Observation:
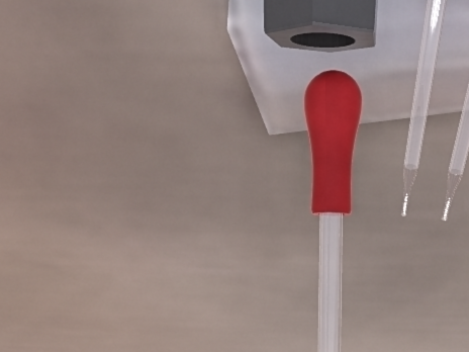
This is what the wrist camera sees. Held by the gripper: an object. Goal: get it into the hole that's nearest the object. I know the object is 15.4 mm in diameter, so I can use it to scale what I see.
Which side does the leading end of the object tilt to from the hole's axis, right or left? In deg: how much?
1 deg left
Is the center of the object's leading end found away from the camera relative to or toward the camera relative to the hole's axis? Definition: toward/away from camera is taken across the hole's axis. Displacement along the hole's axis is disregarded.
Away
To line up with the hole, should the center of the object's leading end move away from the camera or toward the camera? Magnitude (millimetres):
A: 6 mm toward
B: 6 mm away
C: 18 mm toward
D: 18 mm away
A
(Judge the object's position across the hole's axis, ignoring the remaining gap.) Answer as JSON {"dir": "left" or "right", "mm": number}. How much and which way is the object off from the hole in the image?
{"dir": "right", "mm": 3}
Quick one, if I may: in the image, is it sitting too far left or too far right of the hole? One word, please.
right
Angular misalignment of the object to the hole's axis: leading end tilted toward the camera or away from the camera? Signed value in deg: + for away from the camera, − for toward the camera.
18
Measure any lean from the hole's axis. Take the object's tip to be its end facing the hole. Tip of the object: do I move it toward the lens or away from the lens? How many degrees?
Toward the lens, 18°
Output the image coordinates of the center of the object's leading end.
(333, 73)
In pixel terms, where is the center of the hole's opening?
(322, 40)
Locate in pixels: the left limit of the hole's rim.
(290, 39)
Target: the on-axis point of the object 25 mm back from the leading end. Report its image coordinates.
(331, 166)
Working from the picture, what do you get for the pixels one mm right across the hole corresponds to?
4.1
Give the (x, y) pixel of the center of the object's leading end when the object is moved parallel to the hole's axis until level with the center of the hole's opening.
(334, 46)
